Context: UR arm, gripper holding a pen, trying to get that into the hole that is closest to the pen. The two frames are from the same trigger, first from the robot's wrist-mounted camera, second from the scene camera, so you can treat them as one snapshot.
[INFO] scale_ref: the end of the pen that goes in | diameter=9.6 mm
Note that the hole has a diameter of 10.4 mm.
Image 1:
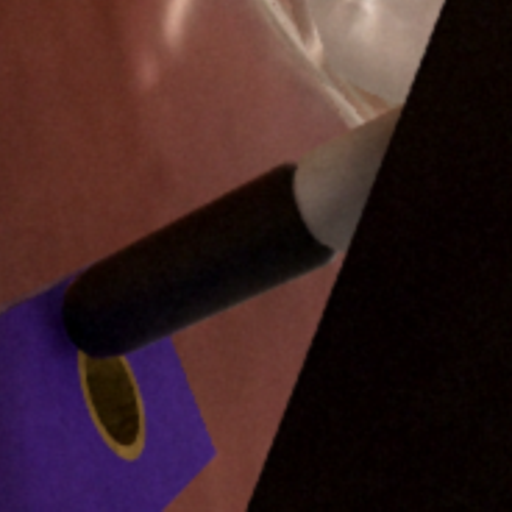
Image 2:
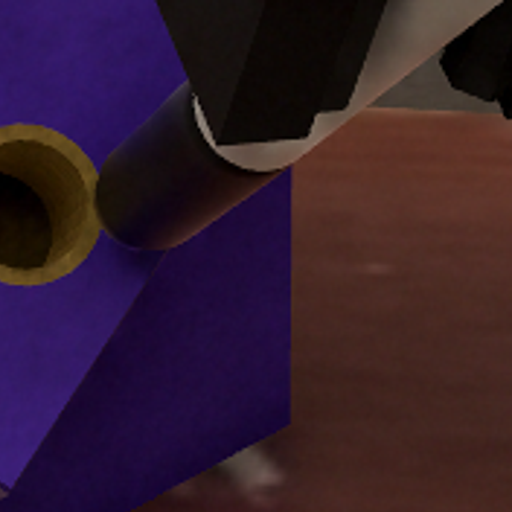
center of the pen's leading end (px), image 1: [81, 323]
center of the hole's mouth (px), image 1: [112, 392]
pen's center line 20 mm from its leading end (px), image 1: [246, 241]
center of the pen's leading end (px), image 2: [135, 207]
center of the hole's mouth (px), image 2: [24, 204]
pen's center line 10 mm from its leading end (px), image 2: [175, 174]
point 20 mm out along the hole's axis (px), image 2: [66, 168]
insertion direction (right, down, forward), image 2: [-0.16, 0.05, 0.99]
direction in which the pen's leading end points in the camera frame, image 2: [-0.28, 0.17, 0.95]
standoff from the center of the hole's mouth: 1.6 mm
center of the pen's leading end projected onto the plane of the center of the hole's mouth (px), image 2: [132, 209]
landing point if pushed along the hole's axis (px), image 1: [66, 329]

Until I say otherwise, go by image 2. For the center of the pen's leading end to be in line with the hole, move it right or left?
left

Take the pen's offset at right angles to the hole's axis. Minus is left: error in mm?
8.8 mm

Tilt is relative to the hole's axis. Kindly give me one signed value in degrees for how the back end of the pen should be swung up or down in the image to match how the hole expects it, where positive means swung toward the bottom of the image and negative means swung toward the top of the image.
+7°

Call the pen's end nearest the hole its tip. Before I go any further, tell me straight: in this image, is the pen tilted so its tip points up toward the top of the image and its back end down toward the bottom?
No

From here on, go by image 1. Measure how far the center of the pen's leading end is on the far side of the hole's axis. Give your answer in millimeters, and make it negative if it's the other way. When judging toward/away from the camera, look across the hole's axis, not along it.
-5.2

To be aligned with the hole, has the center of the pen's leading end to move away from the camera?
yes

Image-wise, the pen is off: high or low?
High
